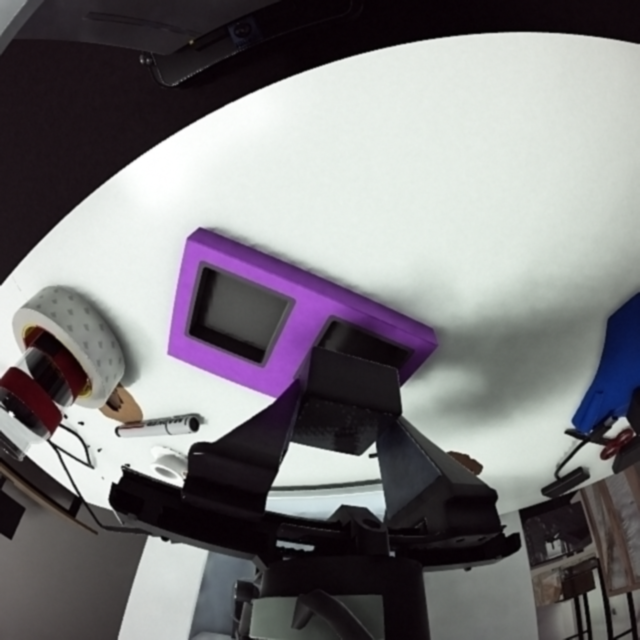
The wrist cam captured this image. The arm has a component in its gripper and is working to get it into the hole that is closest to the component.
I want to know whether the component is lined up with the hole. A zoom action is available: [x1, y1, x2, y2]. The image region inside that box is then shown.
[260, 240, 510, 490]
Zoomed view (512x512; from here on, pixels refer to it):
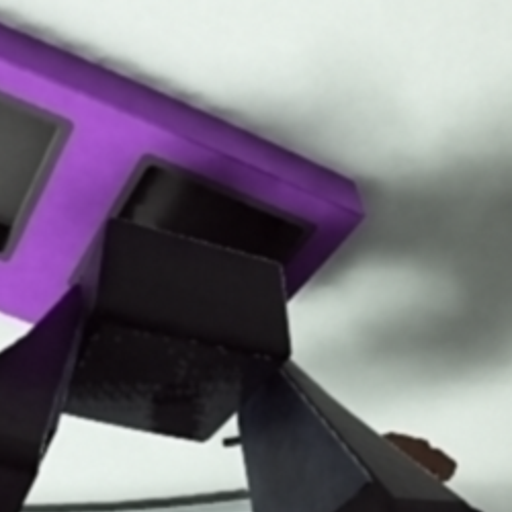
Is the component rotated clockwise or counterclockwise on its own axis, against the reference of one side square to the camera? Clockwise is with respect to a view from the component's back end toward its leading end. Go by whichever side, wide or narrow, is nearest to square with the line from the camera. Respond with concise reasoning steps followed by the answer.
Across its leading end, its midline runs from (81, 273) to (242, 314)
Square to the camera, that would run from (78, 291) to (250, 297)
So it's rolled about 19° clockwise
So: Clockwise
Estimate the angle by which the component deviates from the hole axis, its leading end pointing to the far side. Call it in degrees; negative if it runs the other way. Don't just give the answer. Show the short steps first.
If it were straight, the component would be seen about 48° from end-on
It's seen about 51° from end-on
Its back end leans 51 - 48 = 3° to the far side, so its leading end points to the near side
So: -3
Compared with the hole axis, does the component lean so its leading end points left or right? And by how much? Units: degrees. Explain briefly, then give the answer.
Leading end at (164, 295)
30 mm back along its center line: (160, 388)
If it were straight, that would be at (159, 384)
The difference has a component of 0.8 px right
At about 4.07 px/mm, that's 0.8 / 4.07 = 0.2 mm
Its back end leans asin(0.2 / 30) = 0° that way
So: 0°
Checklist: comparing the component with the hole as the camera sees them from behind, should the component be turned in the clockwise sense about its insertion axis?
Yes
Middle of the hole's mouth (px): (187, 258)
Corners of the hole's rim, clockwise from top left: (149, 163), (306, 229), (216, 332), (76, 282)
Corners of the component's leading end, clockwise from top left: (108, 211), (283, 260), (207, 359), (59, 323)
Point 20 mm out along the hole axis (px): (186, 308)
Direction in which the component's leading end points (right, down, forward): [0.08, -0.64, 0.77]
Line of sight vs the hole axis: 44°
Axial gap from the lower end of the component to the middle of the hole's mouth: 17.0 mm
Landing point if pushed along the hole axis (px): (166, 253)
